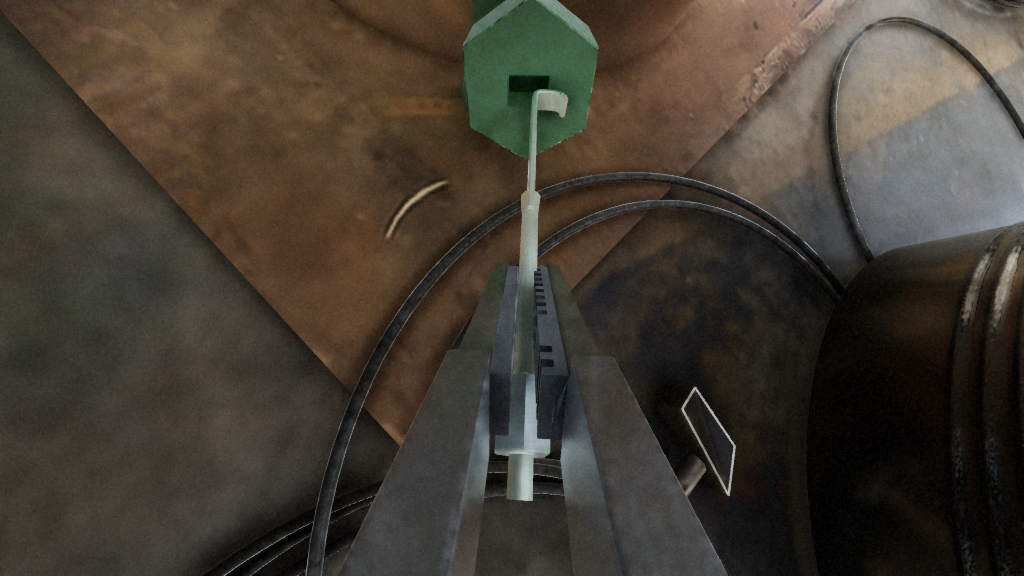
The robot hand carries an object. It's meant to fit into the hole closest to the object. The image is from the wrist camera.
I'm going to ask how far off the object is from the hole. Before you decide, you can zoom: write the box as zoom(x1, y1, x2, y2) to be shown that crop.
zoom(490, 20, 660, 190)
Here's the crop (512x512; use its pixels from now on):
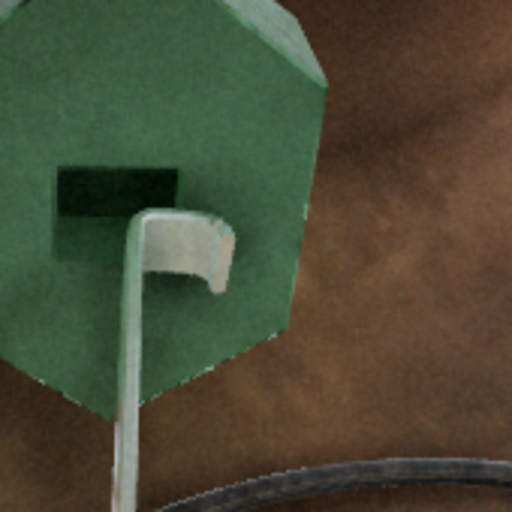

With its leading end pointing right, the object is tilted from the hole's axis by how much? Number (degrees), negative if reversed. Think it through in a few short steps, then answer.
Leading end at (177, 238)
50 mm back along its center line: (178, 463)
If it were straight, that would be at (191, 404)
The difference has a component of 13.6 px left
At about 8.66 px/mm, that's 13.6 / 8.66 = 1.6 mm
Its back end leans asin(1.6 / 50) = 2° that way, so its leading end points right
So: 2

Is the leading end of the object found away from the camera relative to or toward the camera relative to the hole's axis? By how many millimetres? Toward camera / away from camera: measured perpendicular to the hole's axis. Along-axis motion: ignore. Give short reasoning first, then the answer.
Leading end at (177, 238), hole at (116, 215)
Gap along the axis ≈ 4.6 mm
Pushed straight in, it lands at (176, 226)
Its miss has a component of 16.2 px away from the camera
Scale that way ≈ 7.38 px/mm
Offset = 16.2 / 7.38 = 2.2 mm
So: 2.2 mm away

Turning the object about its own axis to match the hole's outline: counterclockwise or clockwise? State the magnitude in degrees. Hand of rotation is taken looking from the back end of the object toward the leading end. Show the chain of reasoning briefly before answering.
Across its leading end, its midline runs from (135, 234) to (218, 241)
Matched to the hole, that would run from (135, 236) to (218, 239)
So it's rolled about 3° clockwise
So: 3 degrees counterclockwise

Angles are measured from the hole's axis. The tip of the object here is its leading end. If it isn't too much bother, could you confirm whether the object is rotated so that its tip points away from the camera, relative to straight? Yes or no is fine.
No

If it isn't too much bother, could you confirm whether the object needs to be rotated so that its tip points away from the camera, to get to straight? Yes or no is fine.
Yes
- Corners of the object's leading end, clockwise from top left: (139, 204), (223, 211), (213, 269), (132, 263)
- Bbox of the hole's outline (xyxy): [50, 165, 185, 262]
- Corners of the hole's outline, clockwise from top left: (50, 165), (185, 168), (178, 262), (51, 260)
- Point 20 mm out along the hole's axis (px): (115, 269)
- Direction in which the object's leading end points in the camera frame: [0.06, -0.85, 0.53]
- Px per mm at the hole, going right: 6.7
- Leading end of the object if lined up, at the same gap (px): (116, 227)
